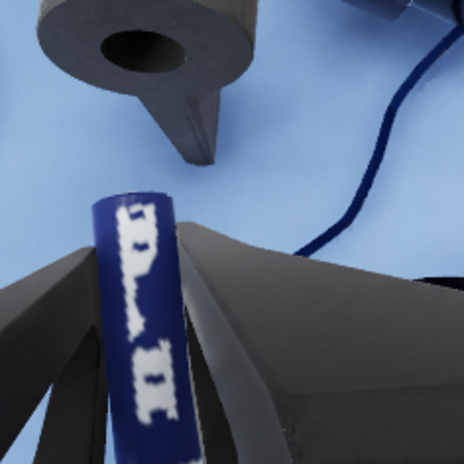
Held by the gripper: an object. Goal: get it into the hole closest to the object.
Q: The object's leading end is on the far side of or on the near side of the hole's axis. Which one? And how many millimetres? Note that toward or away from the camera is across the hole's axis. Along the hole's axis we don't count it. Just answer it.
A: 1 mm to the far side
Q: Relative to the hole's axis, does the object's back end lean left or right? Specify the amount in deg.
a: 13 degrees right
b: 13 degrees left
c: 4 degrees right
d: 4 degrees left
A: a
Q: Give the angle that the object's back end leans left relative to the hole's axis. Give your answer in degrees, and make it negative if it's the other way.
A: -13
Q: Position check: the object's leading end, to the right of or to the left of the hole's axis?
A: right
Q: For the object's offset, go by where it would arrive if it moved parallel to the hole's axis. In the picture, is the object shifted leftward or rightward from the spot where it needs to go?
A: It's shifted rightward.
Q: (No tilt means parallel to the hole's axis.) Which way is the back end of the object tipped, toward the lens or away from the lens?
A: Away from the lens
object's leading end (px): (130, 195)
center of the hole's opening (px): (143, 53)
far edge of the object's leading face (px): (129, 203)
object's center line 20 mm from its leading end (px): (143, 315)
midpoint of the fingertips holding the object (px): (140, 269)
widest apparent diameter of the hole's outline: 87 px
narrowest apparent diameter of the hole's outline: 42 px
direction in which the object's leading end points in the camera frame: [-0.10, -0.98, 0.16]
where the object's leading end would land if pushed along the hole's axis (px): (147, 55)
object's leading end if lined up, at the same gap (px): (126, 193)
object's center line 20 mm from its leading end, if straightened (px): (116, 314)
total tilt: 13 degrees
